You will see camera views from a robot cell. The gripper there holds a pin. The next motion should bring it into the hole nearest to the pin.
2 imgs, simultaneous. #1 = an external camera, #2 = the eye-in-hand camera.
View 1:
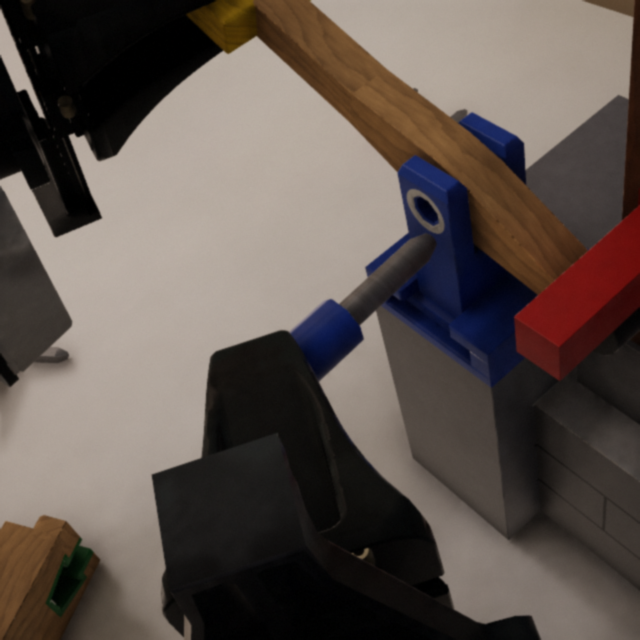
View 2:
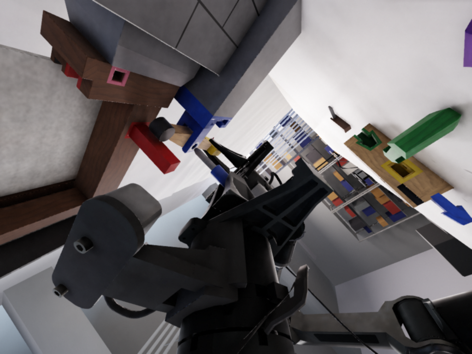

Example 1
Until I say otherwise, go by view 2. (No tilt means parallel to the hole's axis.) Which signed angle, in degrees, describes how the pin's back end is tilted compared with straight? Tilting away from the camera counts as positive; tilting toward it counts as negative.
-3°
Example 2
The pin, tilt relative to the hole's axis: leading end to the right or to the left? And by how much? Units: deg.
0°
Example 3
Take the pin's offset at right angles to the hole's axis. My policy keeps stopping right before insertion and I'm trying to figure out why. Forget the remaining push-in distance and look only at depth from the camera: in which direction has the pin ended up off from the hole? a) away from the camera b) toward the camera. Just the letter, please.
b
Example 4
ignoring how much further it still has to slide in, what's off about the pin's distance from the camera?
it's too close
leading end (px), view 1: [431, 239]
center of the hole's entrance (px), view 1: [425, 211]
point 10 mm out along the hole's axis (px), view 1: [399, 232]
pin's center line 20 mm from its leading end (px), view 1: [381, 285]
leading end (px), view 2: [195, 148]
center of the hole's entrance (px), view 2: [194, 146]
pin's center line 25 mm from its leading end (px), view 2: [209, 163]
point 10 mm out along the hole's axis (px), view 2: [200, 152]
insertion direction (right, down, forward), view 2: [-0.70, -0.71, 0.04]
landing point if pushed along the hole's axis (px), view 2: [192, 145]
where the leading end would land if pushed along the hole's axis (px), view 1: [444, 228]
